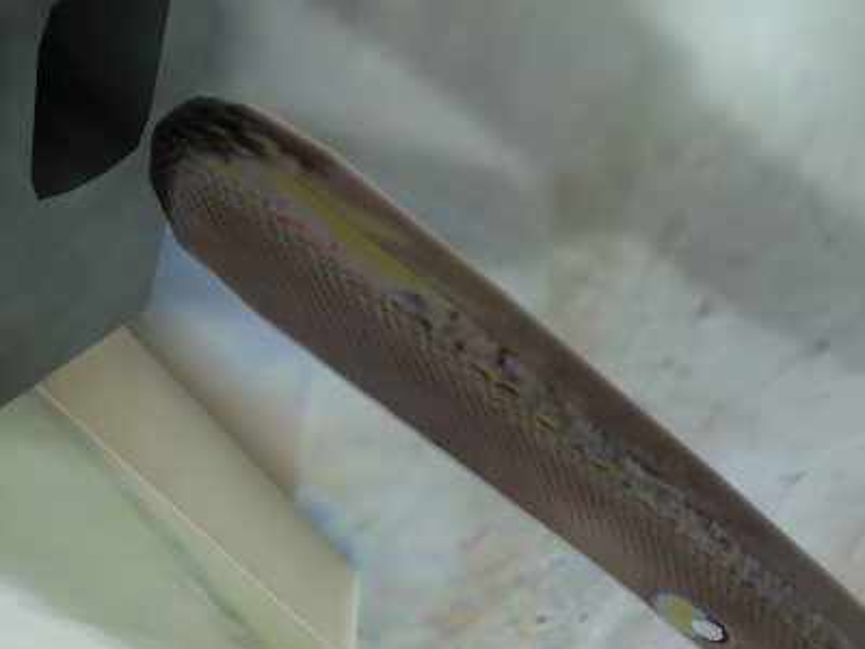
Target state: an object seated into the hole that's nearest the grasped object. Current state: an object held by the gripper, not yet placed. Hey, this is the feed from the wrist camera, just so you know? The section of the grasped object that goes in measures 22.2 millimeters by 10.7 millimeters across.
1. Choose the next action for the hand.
Roll the object 8° clockwise, as seen from its tail end. Move the object 3.8 mm to the near side. Then push it straight in.

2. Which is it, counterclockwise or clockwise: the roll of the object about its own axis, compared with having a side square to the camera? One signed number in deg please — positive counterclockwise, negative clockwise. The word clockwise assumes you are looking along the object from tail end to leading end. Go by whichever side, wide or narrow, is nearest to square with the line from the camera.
-31
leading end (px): (174, 143)
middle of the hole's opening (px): (100, 87)
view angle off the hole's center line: 67°
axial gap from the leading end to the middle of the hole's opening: 5.4 mm
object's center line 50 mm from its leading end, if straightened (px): (590, 486)
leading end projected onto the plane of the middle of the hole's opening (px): (119, 98)
